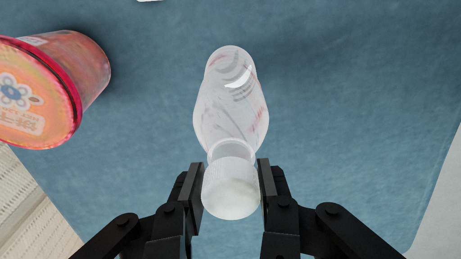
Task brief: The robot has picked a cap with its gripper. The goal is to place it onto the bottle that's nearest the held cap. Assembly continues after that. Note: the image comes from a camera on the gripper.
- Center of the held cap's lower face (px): [231, 178]
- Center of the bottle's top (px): [231, 159]
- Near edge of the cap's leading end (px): [231, 155]
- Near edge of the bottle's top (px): [231, 139]
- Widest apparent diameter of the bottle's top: 48 px
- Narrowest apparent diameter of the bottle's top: 38 px
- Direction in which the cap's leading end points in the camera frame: [0.02, -0.49, 0.87]
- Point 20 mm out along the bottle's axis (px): [231, 180]
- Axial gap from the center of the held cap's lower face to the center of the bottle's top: 18.1 mm
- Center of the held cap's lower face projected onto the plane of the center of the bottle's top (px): [231, 159]

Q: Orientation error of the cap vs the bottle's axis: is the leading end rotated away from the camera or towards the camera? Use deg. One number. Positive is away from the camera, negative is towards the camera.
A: 2

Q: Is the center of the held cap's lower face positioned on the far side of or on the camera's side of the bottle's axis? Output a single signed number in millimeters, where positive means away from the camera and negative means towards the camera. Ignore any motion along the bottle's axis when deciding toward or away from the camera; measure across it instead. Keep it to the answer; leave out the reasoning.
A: 0.2
